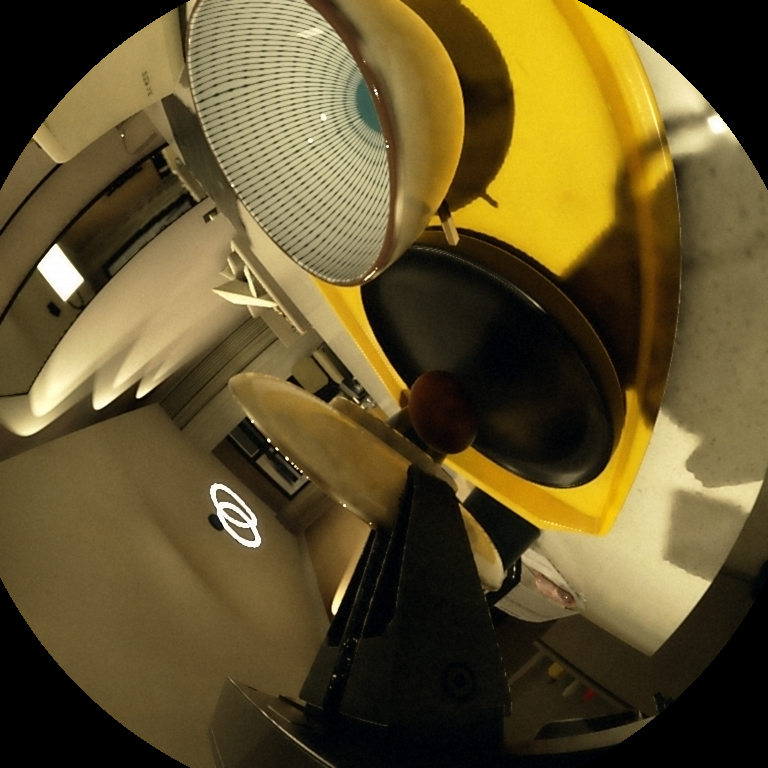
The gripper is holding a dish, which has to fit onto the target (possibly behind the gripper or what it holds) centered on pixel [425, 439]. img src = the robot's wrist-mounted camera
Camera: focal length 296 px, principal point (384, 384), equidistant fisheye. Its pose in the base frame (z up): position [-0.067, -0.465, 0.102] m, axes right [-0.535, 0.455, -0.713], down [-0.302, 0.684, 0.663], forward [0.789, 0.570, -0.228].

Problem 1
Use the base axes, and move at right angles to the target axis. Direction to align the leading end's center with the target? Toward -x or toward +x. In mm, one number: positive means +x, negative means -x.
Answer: +3.1

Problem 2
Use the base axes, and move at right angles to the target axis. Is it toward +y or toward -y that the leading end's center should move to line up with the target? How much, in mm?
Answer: 17.6 mm +y

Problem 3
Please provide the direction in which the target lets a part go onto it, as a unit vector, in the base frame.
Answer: [0.00, 0.00, -1.00]

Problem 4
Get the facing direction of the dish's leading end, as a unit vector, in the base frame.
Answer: [0.10, -0.09, -0.99]

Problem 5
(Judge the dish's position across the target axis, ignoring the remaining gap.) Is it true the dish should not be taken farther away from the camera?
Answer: No

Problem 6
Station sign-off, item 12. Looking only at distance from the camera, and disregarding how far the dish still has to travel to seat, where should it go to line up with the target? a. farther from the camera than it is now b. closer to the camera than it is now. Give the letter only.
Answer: a

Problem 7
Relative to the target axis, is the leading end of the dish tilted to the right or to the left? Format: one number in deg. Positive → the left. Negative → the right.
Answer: +8

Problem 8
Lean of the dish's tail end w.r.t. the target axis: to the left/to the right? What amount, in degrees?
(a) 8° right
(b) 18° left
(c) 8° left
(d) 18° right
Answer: a

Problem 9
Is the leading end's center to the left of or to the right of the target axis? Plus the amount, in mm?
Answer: 9.5 mm left

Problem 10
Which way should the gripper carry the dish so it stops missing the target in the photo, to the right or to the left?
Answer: It should carry it to the right.

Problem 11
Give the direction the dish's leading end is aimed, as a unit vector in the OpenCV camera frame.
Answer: [0.61, -0.75, 0.25]

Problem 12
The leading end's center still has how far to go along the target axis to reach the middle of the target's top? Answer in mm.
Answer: 17.2 mm

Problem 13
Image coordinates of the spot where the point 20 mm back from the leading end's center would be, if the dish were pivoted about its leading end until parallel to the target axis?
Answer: (371, 469)
